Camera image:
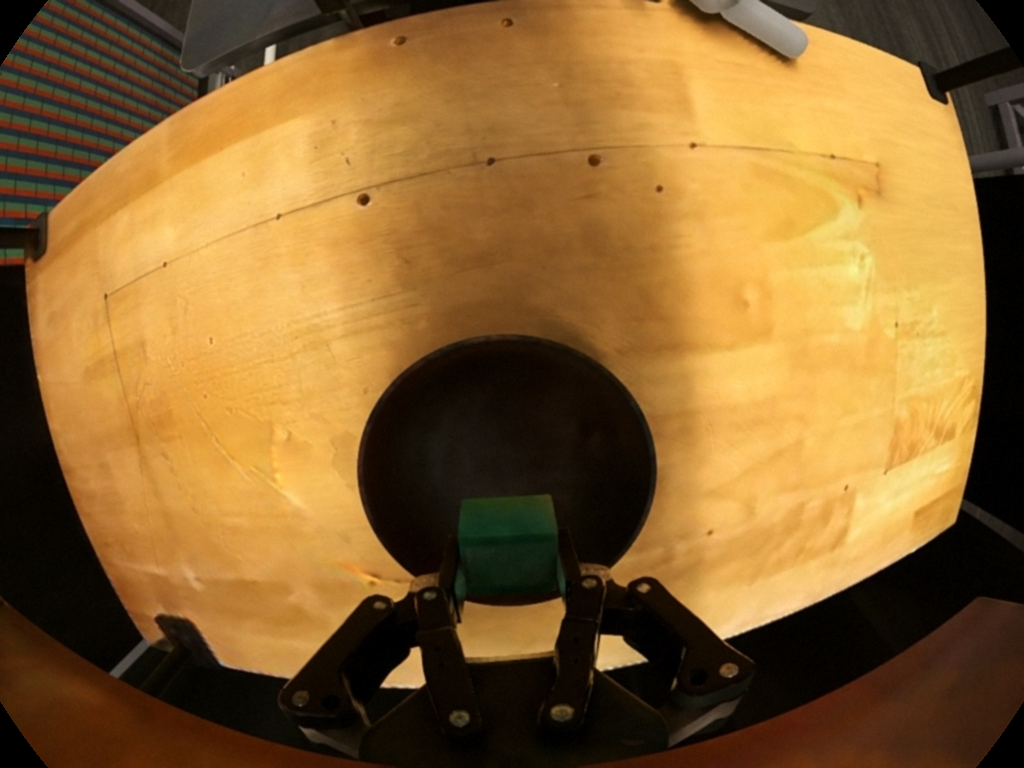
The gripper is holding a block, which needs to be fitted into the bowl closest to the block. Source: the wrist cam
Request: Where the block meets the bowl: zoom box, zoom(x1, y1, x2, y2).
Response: zoom(260, 190, 780, 710)
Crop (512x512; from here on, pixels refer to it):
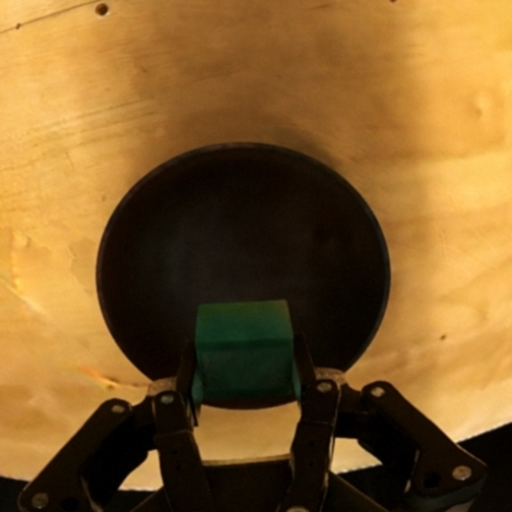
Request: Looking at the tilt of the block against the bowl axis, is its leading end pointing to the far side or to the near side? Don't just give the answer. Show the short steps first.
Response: Leading end at (244, 332)
20 mm back along its center line: (245, 361)
If it were straight, that would be at (244, 355)
The difference has a component of 5.5 px to the far side
At about 1.84 px/mm, that's 5.5 / 1.84 = 3.0 mm
Its rear end leans asin(3.0 / 20) = 9° that way, so its leading end points to the near side
Answer: near side
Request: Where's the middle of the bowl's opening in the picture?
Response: (243, 297)
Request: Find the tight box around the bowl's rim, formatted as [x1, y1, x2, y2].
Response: [101, 149, 385, 406]
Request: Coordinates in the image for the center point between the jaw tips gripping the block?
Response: (245, 349)
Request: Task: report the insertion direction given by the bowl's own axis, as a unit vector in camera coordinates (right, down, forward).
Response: [-0.01, -0.21, 0.98]
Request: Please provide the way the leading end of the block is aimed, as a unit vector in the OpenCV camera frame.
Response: [-0.04, -0.35, 0.94]
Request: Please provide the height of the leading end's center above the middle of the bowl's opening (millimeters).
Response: 35.5 mm
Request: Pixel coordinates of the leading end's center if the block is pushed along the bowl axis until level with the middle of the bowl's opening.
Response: (244, 298)
